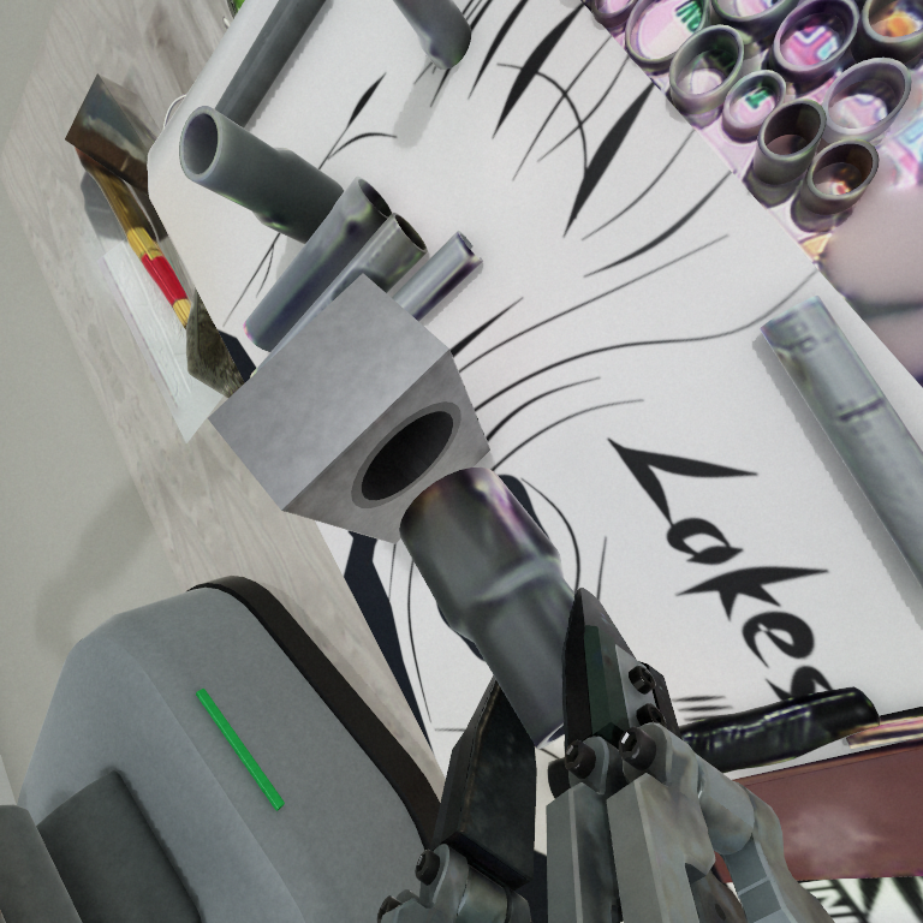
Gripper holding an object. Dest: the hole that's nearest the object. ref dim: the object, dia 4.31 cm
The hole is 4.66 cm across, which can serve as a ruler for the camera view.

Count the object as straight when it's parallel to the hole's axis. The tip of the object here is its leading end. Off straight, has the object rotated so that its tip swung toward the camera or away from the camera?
Away from the camera
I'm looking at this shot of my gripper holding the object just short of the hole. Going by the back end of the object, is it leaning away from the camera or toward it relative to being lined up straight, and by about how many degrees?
Toward the camera, 17°
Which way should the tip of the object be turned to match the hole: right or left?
Left
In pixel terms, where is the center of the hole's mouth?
(409, 457)
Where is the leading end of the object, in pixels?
(452, 510)
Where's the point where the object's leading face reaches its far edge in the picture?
(469, 531)
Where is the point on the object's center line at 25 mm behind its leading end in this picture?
(487, 562)
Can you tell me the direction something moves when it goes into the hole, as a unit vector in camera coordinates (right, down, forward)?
[-0.68, -0.66, 0.31]
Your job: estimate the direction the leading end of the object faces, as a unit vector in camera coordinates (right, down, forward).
[-0.49, -0.65, 0.58]
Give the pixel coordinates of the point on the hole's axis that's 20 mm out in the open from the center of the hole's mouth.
(443, 492)
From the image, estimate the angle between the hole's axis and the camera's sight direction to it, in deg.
67
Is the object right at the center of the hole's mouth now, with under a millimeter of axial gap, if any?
No
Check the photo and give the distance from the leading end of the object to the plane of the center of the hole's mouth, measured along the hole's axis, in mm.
27.8
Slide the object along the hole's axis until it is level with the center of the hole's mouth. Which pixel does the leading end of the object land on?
(404, 461)
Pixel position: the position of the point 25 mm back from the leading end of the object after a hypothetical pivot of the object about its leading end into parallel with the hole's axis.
(499, 559)
